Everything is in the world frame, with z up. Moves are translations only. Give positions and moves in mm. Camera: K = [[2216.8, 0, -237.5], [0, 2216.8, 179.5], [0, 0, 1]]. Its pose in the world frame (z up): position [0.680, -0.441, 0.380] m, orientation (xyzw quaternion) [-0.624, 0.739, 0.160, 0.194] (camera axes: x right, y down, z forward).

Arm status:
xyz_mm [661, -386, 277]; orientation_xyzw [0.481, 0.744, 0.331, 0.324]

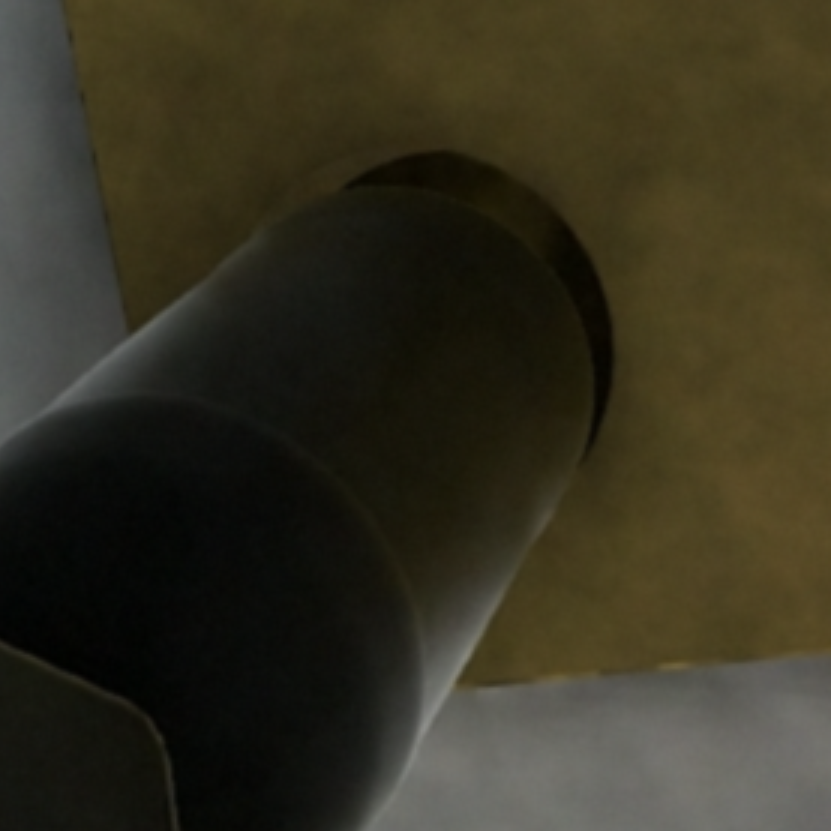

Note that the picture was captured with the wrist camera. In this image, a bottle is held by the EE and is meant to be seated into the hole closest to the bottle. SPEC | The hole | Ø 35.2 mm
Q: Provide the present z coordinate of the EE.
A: 277 mm
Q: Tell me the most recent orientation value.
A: [0.481, 0.744, 0.331, 0.324]
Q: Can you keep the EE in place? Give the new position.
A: [661, -386, 277]
